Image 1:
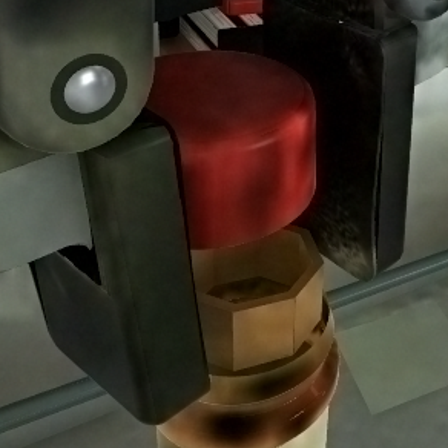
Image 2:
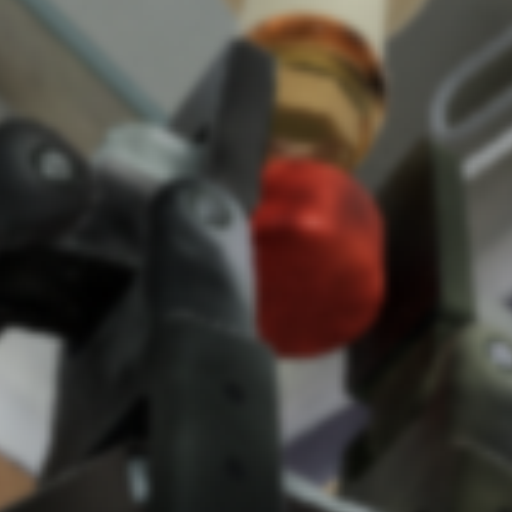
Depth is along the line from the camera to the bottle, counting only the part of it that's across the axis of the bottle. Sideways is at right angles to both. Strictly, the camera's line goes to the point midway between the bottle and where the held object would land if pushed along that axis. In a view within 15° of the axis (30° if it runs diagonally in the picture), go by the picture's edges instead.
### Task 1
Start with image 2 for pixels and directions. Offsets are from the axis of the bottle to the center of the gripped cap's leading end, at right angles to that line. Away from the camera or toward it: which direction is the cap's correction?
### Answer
Toward the camera.
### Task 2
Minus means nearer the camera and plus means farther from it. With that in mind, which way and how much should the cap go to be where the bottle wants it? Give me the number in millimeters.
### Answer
-3.4 mm
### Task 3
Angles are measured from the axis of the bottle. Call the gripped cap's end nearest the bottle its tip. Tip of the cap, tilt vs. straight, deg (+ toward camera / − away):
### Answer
2°
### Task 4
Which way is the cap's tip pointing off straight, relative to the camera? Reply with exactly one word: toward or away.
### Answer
toward
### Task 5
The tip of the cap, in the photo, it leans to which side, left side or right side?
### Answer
left
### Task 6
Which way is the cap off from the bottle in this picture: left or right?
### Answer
right
